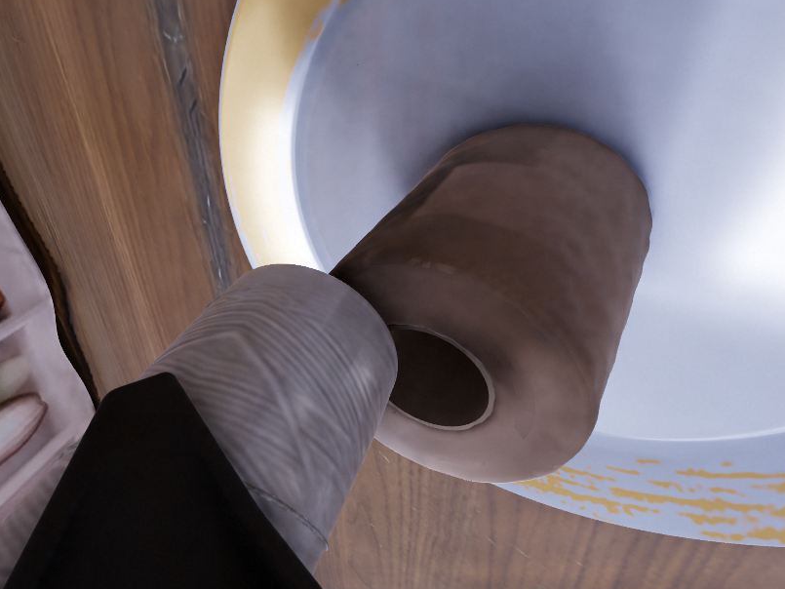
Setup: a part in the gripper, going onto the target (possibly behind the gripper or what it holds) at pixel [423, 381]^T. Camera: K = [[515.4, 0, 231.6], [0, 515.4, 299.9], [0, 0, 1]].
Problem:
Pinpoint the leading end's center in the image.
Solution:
(309,335)

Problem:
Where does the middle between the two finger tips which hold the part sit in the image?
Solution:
(131,455)

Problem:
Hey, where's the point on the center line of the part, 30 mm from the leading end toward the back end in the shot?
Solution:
(254,416)

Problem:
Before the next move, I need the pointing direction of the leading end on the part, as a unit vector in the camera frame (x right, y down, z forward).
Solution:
[0.52, -0.57, 0.64]

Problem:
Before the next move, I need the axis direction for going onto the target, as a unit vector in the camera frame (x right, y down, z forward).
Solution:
[0.61, -0.55, 0.57]

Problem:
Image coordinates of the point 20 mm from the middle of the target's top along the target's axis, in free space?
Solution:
(388,437)

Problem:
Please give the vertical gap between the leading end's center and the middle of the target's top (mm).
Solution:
6.5 mm

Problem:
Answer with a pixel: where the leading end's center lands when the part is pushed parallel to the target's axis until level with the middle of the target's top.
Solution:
(322,322)

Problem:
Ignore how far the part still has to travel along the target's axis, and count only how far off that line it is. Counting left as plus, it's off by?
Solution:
29.6 mm

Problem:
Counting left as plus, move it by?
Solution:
-29.6 mm

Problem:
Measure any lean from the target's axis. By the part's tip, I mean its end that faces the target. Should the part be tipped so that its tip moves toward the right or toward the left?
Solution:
Its tip should move toward the right.

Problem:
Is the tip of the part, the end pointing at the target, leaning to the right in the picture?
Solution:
No

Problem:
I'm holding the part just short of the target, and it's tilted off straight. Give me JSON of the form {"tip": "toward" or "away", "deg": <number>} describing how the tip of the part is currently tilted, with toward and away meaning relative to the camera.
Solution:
{"tip": "away", "deg": 3}

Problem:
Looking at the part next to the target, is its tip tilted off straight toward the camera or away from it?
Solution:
Its tip is tilted off away from the camera.
